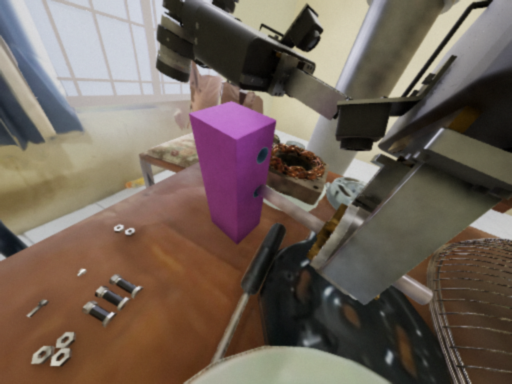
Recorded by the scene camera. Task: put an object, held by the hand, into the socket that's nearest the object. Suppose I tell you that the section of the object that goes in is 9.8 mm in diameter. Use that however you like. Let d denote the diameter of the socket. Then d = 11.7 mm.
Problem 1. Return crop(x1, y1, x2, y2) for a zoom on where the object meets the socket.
crop(220, 140, 320, 240)
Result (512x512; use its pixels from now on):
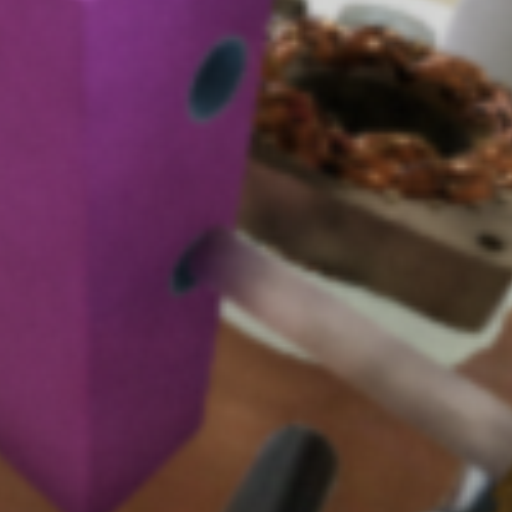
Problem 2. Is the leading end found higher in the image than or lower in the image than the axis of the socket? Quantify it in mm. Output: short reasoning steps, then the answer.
Leading end at (206, 250), socket at (195, 263)
Gap along the axis ≈ 0.4 mm
Pushed straight in, it lands at (204, 248)
Its miss has a component of 17.4 px up in the image
Scale that way ≈ 5.96 px/mm
Offset = 17.4 / 5.96 = 2.9 mm
Answer: 2.9 mm higher
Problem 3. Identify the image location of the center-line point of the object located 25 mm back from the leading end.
(330, 330)
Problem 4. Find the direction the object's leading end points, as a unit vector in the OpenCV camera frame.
[-0.76, -0.51, 0.41]
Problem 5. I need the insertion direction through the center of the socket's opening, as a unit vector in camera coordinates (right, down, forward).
[-0.75, -0.52, 0.41]
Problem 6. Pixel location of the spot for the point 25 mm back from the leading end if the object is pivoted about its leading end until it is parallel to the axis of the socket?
(329, 332)
